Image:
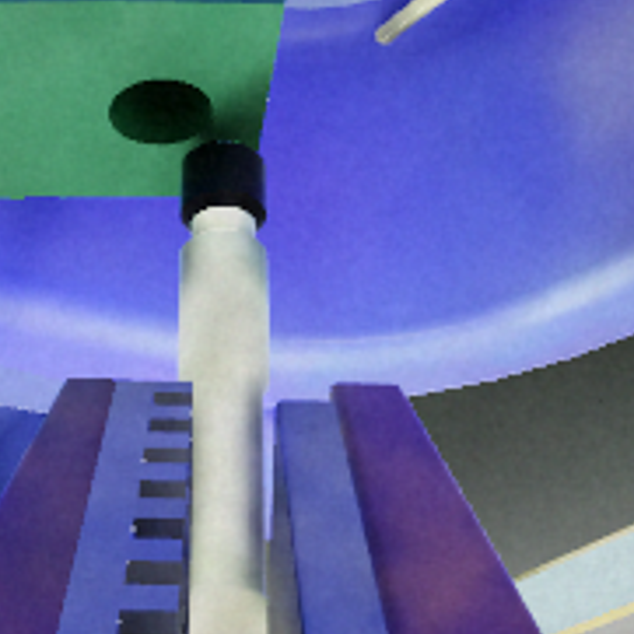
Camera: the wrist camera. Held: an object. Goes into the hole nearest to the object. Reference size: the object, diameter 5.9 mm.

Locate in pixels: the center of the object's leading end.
[223, 160]
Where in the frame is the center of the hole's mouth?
[160, 112]
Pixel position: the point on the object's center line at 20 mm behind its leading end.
[223, 414]
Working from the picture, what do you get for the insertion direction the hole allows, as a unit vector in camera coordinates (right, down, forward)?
[-0.04, -0.92, 0.39]
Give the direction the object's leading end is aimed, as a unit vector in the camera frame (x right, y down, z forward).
[0.02, -0.91, 0.40]
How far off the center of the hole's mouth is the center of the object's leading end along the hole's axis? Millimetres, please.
1 mm
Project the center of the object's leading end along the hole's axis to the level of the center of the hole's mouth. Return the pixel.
[222, 146]
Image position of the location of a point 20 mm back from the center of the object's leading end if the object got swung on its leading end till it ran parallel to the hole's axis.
[241, 416]
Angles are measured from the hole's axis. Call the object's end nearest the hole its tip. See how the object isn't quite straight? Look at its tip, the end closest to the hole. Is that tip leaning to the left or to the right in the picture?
Right
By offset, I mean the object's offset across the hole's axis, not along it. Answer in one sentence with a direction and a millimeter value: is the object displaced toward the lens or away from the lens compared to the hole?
It is displaced 4 mm away from the lens.
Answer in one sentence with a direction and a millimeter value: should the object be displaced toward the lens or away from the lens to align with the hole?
It should be displaced 4 mm toward the lens.
